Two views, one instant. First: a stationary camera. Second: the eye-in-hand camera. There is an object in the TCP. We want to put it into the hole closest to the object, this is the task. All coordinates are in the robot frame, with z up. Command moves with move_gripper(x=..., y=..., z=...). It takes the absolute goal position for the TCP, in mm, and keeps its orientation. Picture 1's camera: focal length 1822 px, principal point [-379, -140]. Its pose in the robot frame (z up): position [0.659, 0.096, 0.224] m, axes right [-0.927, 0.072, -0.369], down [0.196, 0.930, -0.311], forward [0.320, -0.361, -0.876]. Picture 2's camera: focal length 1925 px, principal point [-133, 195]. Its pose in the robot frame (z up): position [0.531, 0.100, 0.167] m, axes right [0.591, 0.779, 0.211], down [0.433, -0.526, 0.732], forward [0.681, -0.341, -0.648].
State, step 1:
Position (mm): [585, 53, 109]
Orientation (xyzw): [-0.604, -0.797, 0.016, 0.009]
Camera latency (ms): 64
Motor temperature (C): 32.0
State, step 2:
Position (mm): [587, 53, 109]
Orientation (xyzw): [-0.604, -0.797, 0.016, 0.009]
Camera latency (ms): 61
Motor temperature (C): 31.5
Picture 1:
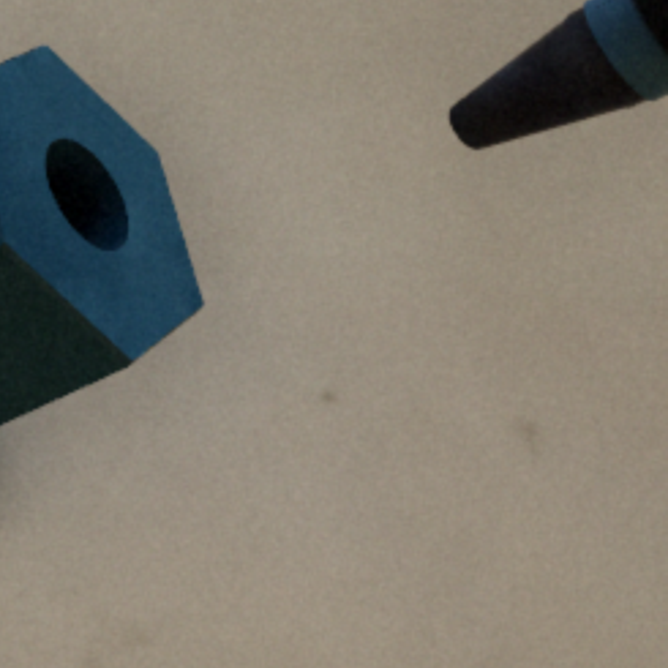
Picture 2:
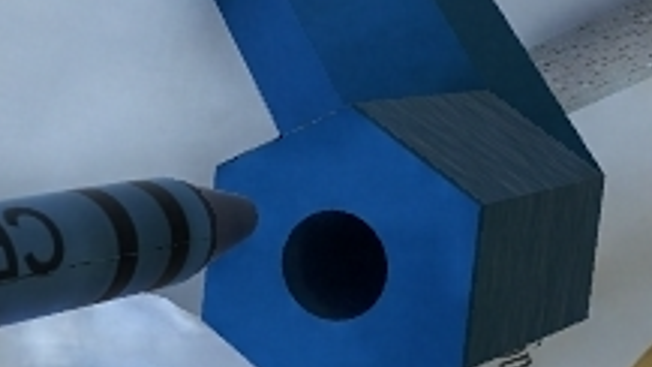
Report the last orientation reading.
[-0.604, -0.797, 0.016, 0.009]
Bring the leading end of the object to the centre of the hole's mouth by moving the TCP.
move_gripper(x=615, y=52, z=98)
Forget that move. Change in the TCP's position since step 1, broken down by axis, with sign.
[2, 0, 0]
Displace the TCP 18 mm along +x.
move_gripper(x=605, y=53, z=109)
